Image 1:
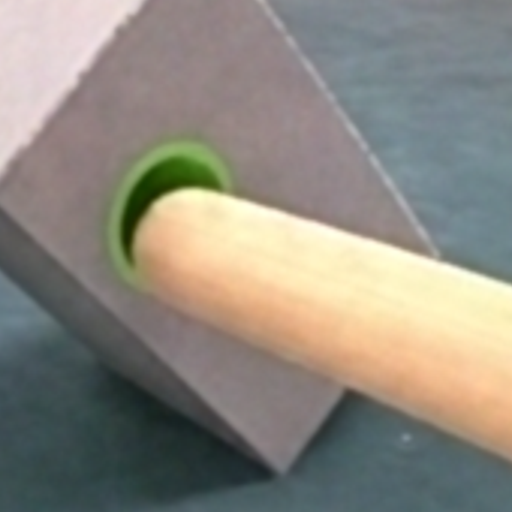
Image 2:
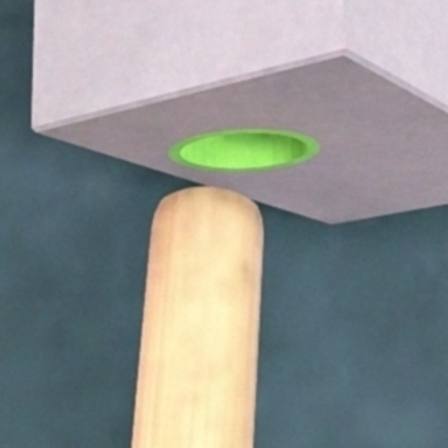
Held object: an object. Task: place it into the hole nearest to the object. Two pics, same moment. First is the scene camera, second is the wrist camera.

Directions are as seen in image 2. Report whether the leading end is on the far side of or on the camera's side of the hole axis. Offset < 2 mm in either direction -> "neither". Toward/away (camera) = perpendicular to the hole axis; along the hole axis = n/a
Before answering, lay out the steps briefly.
Image 2: leading end at (210, 198), hole at (244, 151)
Image 1: leading end at (174, 242), hole at (173, 219)
Let g be the gap along the axis, d the offset away from image 2's camera, and s the offset to the right in image 2
s ≈ -5.1 mm
In image 2 it looks 6.4 mm out along the axis: 0.96 g + 0.27 d = 6.4
In image 1 it looks 2.8 mm across the axis (down is positive): 0.78 d - 0.63 s = 2.8
Solving: g = 6.8 mm, d = -0.5 mm
Answer: neither
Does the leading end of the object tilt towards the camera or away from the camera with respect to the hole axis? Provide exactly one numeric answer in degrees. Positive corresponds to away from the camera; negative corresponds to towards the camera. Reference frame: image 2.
+9
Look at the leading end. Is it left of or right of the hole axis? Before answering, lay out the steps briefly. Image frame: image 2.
Leading end at (210, 198), hole at (244, 151)
Gap along the axis ≈ 6.8 mm
Pushed straight in, it lands at (208, 151)
Its miss has a component of 35.7 px left
Scale that way ≈ 7.0 px/mm
Offset = 35.7 / 7.0 = 5.1 mm
Answer: Left
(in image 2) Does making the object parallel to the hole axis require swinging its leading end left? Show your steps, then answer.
Leading end at (210, 198)
20 mm back along its center line: (199, 339)
If it were straight, that would be at (214, 344)
The difference has a component of 14.7 px left
At about 7.51 px/mm, that's 14.7 / 7.51 = 2.0 mm
Its tail end leans asin(2.0 / 20) = 6° that way, so its leading end points right
Answer: Yes
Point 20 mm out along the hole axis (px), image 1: (269, 262)
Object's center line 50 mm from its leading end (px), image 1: (425, 334)
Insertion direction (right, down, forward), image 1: [-0.54, -0.33, 0.77]
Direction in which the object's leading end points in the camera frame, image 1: [-0.43, -0.22, 0.87]
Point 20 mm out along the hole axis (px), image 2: (250, 292)
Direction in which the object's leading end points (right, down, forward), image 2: [0.03, -0.86, 0.50]
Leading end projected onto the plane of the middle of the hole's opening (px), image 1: (144, 228)
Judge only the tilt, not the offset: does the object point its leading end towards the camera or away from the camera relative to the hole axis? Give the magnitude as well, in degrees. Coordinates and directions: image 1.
Away, 10°
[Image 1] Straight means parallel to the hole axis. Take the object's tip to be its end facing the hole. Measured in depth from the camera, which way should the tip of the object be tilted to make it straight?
Toward the camera
